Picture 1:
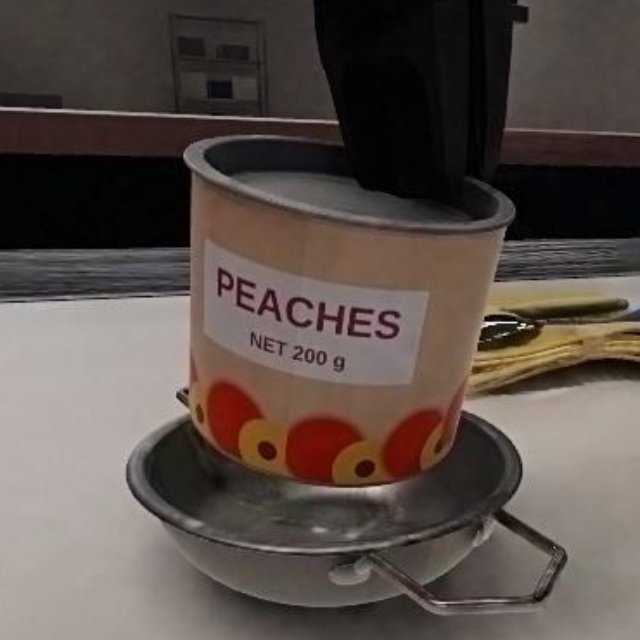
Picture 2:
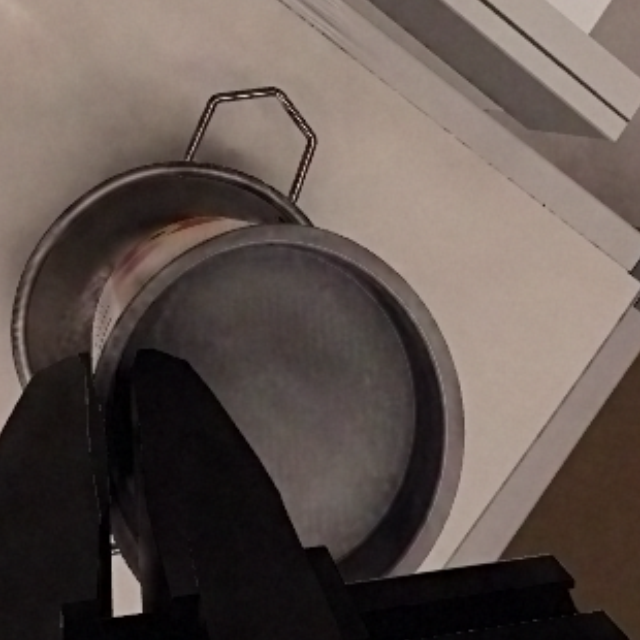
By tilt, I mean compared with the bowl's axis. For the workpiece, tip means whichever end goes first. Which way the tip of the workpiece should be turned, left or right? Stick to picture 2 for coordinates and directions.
It should be turned to the right.

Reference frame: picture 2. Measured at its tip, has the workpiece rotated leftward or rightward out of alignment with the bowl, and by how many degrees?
Leftward, 6°

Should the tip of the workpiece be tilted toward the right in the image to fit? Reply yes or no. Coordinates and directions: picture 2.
yes

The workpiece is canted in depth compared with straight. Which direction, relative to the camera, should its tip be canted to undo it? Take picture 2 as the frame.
Toward the camera

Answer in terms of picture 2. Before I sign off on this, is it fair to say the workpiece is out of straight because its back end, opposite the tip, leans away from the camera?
No

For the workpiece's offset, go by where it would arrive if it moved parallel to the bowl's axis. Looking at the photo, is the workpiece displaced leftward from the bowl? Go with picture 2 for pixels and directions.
No

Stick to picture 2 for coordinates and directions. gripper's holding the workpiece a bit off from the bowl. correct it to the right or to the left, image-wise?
to the left

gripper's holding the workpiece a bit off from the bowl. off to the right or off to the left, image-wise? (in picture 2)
to the right

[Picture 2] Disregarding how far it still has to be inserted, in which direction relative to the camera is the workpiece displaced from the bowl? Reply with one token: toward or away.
toward
